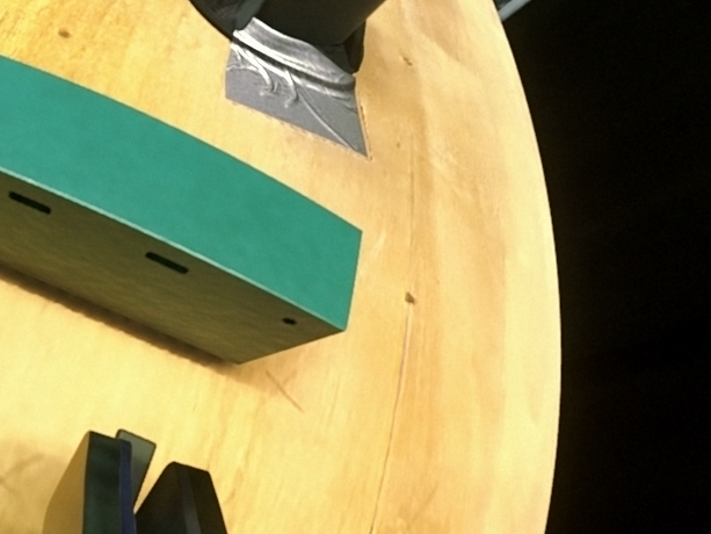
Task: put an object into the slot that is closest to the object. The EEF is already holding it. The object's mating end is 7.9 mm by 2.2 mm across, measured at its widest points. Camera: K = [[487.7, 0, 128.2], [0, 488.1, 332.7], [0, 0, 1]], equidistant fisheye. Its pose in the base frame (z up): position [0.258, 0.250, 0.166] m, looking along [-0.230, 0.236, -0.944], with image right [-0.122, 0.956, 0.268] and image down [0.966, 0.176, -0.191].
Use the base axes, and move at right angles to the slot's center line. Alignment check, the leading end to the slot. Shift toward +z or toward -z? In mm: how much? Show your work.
Move to the right ≈ -5.7 mm, along [0.22, 0.95, 0.24]
Move away from the viewer ≈ 2.3 mm, along [0.05, 0.24, -0.97]
z: -5.7 × 0.24 + 2.3 × -0.97 = -3.6 mm
Final answer: -z, 3.6 mm

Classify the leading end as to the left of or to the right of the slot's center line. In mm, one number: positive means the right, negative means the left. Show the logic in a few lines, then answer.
Leading end at (138, 435), slot at (167, 263)
Gap along the axis ≈ 34.6 mm
Pushed straight in, it lands at (195, 267)
Its miss has a component of 28.6 px to the right
Scale that way ≈ 4.98 px/mm
Offset = 28.6 / 4.98 = 5.7 mm
Final answer: 5.7

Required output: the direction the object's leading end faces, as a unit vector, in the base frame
[-0.97, 0.24, -0.01]

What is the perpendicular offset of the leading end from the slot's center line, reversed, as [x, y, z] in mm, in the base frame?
[-1.1, -4.9, -3.6]

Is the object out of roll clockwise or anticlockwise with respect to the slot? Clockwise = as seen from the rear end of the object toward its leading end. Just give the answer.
clockwise

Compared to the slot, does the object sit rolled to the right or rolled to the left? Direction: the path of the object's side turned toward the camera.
right

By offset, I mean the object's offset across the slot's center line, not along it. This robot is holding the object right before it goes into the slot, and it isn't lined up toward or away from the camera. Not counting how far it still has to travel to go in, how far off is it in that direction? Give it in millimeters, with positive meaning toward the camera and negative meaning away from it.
+2.3 mm
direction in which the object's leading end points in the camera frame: [0.34, -0.89, 0.29]
